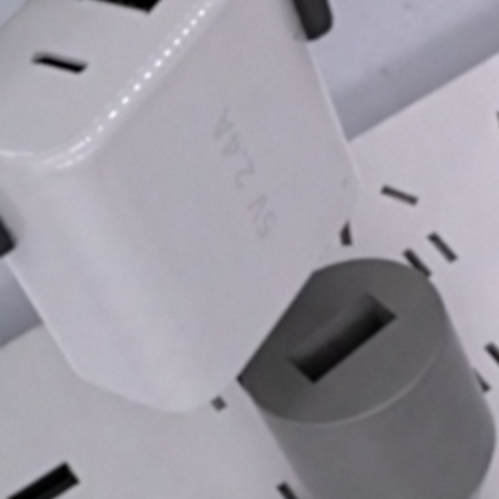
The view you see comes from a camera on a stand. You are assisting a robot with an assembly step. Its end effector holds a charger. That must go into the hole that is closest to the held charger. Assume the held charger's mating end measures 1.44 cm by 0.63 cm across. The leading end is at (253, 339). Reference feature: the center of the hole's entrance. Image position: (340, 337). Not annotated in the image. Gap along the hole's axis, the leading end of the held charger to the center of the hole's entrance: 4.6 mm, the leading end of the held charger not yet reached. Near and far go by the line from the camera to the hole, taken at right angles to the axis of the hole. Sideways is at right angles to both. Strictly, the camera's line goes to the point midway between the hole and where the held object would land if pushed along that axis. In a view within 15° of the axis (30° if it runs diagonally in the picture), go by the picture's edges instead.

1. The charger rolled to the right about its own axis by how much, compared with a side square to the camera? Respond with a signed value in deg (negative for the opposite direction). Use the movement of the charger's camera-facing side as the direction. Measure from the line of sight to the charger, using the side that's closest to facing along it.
36
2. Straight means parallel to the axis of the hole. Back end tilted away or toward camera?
toward
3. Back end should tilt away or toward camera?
away
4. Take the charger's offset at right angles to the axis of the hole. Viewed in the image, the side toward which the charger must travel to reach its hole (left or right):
Right
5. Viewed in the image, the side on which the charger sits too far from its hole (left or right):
Left
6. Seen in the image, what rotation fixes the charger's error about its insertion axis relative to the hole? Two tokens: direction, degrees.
clockwise 21
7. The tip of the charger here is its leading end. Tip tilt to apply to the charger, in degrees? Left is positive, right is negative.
-2°
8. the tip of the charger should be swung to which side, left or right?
right
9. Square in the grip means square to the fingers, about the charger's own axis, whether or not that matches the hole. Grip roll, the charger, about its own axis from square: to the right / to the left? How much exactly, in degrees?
22 degrees right
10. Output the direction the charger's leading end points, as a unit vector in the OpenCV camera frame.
[0.25, 0.69, 0.68]
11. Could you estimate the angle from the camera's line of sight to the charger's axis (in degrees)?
42
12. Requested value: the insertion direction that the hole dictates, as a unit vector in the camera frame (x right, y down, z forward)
[0.31, 0.72, 0.62]
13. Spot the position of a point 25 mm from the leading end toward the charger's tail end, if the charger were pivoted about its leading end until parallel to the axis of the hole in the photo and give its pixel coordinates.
(191, 228)
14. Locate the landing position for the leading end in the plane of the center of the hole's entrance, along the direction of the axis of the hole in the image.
(264, 358)
